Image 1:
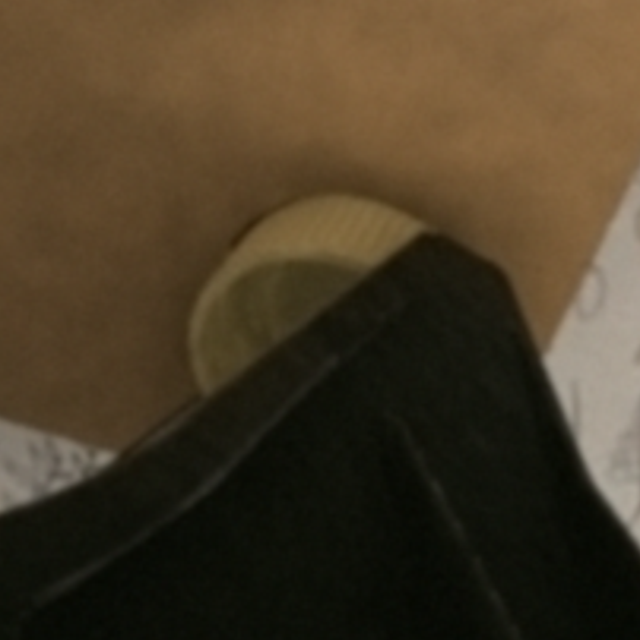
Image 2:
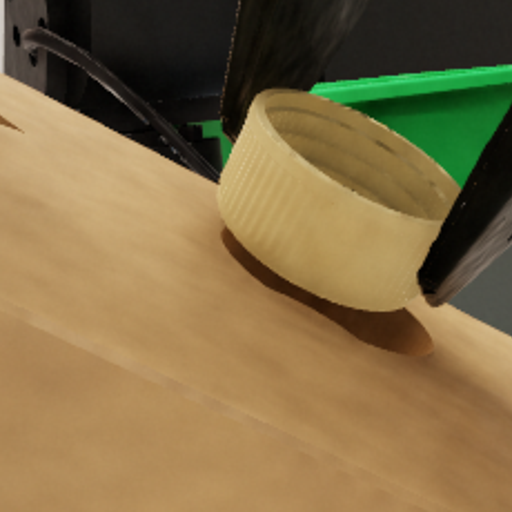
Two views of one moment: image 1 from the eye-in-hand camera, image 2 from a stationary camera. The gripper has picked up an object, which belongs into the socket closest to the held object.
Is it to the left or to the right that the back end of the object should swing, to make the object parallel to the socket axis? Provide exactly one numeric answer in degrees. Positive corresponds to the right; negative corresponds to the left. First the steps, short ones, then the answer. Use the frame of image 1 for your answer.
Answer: Leading end at (357, 303)
10 mm back along its center line: (331, 352)
If it were straight, that would be at (345, 360)
The difference has a component of 15.5 px to the left
At about 9.24 px/mm, that's 15.5 / 9.24 = 1.7 mm
Its back end leans asin(1.7 / 10) = 10° that way, so its leading end points to the right
Answer: 10
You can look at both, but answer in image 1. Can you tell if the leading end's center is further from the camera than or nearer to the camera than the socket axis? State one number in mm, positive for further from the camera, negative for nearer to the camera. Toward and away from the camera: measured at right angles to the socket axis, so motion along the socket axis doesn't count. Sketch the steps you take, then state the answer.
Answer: Image 1: leading end at (357, 303), socket at (347, 307)
Image 2: leading end at (316, 245), socket at (329, 287)
Let g be the gap along the axis, d the offset away from image 1's camera, and s the offset to the right in image 1
s ≈ 1.1 mm
In image 1 it looks -0.7 mm out along the axis: 0.63 g + 0.78 d = -0.7
In image 2 it looks 3.9 mm out along the axis: 0.97 g + 0.07 d + 0.24 s = 3.9
Solving: g = 4.0 mm, d = -4.2 mm
Answer: -4.2
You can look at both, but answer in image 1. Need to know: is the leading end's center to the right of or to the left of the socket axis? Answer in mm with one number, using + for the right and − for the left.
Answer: 1.1
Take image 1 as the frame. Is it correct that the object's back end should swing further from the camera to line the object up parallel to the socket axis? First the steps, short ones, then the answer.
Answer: Leading end at (357, 303)
10 mm back along its center line: (331, 352)
If it were straight, that would be at (345, 360)
The difference has a component of 3.0 px nearer to the camera
At about 7.01 px/mm, that's 3.0 / 7.01 = 0.4 mm
Its back end leans asin(0.4 / 10) = 2° that way, so its leading end points further from the camera
Answer: yes
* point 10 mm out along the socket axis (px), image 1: (335, 361)
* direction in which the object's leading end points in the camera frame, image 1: [0.28, -0.44, 0.85]
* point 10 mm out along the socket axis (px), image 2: (366, 220)
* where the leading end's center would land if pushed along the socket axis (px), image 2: (301, 272)
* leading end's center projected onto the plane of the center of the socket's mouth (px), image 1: (362, 283)
